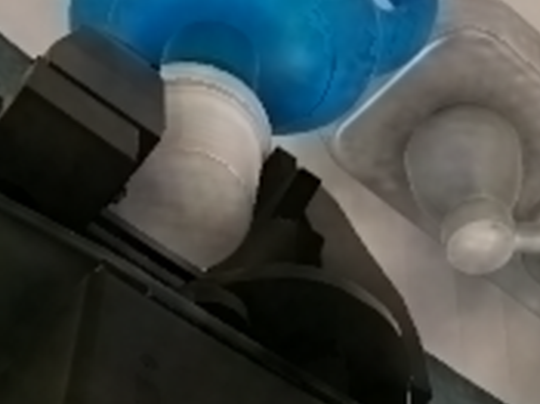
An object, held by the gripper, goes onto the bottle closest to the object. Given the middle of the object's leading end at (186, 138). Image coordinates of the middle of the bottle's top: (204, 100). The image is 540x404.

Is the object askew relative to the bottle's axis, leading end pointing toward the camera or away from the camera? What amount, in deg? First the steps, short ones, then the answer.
If it were straight, the object would be seen about 33° from end-on
It's seen about 24° from end-on
Its rear end leans 33 - 24 = 9° toward the camera, so its leading end points away from the camera
Answer: Away, 9 deg
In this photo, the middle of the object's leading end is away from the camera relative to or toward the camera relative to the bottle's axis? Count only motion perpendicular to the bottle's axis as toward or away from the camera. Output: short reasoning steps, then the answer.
Leading end at (186, 138), bottle at (204, 100)
Gap along the axis ≈ 6.9 mm
Pushed straight on, it lands at (190, 115)
Its miss has a component of 16.8 px away from the camera
Scale that way ≈ 5.55 px/mm
Offset = 16.8 / 5.55 = 3.0 mm
Answer: Away
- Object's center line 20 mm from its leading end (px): (179, 199)
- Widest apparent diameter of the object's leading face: 169 px
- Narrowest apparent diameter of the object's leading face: 150 px
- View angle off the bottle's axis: 31 deg
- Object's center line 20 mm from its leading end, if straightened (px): (170, 216)
